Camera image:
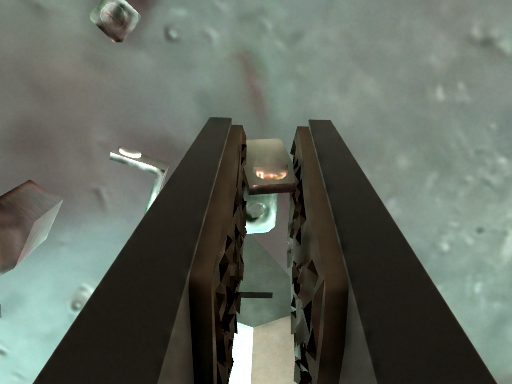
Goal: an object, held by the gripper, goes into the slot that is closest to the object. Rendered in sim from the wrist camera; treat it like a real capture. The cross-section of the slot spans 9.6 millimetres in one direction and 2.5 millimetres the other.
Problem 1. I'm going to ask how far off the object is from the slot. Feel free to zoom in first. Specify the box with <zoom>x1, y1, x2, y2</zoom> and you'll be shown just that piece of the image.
<zoom>130, 100, 360, 330</zoom>
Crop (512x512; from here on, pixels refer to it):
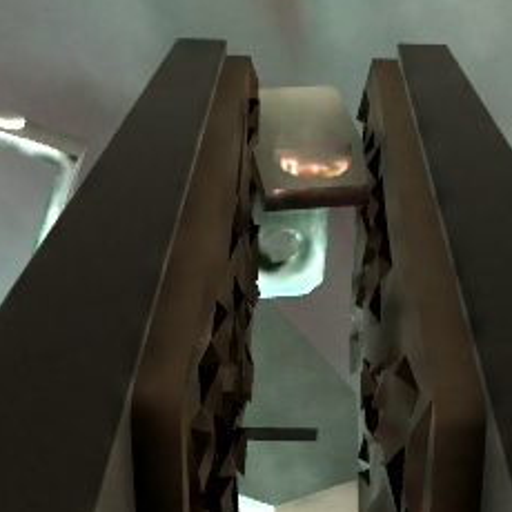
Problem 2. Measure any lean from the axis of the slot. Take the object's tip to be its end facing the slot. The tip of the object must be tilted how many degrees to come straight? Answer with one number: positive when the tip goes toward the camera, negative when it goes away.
+19.6°
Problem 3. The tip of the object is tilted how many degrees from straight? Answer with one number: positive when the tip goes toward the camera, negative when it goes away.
-19.6°
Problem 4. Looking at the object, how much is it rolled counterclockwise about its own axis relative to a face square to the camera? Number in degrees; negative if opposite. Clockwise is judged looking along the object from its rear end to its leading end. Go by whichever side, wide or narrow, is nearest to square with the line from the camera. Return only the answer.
13.0
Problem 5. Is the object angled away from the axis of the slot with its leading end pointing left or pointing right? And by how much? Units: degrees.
1.0° left
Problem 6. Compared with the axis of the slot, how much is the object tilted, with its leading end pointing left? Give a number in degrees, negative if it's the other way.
1.0
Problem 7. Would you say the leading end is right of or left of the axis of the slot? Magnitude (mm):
0.2 mm left
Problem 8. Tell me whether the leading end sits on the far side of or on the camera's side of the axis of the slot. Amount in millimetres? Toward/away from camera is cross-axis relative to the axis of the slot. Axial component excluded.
3.4 mm to the far side
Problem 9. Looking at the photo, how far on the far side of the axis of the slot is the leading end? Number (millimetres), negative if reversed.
3.4
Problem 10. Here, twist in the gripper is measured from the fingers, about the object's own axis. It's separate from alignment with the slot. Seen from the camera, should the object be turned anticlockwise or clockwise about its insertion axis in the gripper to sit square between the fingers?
Clockwise
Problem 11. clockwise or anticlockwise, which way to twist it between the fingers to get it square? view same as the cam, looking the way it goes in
clockwise
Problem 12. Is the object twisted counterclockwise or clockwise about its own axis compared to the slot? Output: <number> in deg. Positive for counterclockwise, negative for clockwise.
9.3
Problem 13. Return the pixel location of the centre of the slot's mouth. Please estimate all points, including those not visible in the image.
[269, 434]
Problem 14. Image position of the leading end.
[274, 289]
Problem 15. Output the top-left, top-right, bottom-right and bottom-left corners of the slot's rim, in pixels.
[221, 426], [317, 428], [319, 441], [220, 439]
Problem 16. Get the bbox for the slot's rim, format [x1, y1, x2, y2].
[220, 426, 319, 441]
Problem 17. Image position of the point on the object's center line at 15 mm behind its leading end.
[283, 162]
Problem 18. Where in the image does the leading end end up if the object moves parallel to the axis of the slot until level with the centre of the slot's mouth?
[268, 416]
